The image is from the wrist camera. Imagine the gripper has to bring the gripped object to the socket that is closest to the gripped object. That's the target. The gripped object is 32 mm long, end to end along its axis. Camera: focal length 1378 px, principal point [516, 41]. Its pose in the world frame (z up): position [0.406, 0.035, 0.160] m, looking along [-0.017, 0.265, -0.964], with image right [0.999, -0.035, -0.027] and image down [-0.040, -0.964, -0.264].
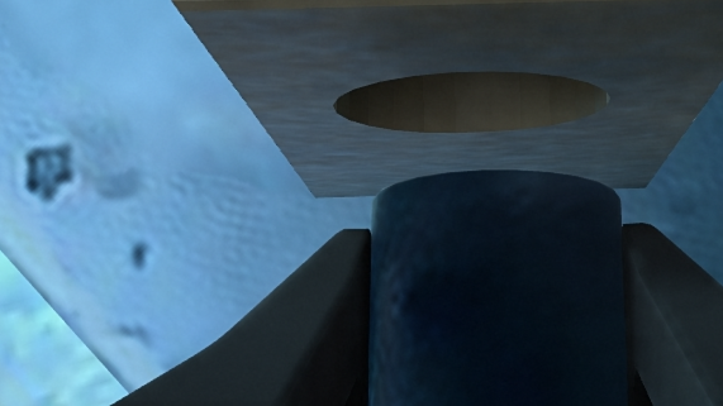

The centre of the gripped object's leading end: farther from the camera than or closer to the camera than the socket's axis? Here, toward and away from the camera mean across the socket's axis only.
Closer

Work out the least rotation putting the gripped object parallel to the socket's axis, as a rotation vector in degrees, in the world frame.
[4, 0, 1]

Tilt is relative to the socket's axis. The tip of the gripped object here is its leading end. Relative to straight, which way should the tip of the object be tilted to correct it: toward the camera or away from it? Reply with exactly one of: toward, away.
toward

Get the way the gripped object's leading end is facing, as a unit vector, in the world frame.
[0.02, 1.00, -0.07]

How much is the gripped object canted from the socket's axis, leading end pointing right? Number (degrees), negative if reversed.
+1

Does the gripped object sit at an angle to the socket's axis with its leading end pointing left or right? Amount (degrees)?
1° right

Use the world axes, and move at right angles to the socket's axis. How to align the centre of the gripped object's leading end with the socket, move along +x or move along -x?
-x

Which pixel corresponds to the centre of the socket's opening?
[472, 105]

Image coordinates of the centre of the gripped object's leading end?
[496, 197]

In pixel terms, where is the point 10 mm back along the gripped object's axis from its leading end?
[497, 301]

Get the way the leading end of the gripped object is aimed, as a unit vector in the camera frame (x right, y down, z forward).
[-0.01, -0.94, 0.33]

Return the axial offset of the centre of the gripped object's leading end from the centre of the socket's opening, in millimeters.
11.0

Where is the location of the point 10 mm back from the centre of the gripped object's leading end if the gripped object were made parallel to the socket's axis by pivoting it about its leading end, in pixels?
[499, 302]

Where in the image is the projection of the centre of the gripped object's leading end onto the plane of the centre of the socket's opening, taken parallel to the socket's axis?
[493, 87]
